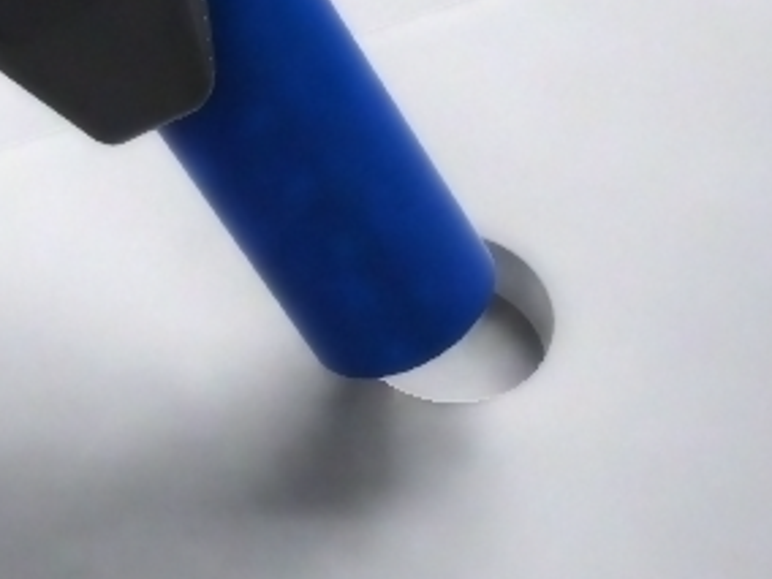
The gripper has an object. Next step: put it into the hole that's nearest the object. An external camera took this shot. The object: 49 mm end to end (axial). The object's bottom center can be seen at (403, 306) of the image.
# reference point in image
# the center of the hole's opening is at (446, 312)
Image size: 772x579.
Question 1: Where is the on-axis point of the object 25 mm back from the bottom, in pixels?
(246, 71)

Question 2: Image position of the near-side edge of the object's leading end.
(389, 381)

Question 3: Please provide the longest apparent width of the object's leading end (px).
202 px

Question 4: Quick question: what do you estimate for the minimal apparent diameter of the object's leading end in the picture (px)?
124 px

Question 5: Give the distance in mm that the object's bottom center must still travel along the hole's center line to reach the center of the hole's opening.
9.2 mm

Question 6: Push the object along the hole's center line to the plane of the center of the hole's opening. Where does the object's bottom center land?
(402, 369)

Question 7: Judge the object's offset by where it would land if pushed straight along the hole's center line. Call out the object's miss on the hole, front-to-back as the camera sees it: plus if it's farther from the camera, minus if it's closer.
-5.9 mm

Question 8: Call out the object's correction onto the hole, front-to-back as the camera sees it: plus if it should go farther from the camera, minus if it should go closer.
+5.9 mm

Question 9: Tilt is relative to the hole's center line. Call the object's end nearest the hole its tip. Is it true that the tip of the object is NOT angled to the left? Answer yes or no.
yes

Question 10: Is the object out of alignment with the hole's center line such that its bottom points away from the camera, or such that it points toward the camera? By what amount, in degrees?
Toward, 13°

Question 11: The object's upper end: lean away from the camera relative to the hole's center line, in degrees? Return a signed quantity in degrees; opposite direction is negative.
13

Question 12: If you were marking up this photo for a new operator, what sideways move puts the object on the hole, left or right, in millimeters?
Right, 3.4 mm

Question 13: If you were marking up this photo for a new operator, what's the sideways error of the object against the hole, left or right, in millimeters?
Left, 3.4 mm
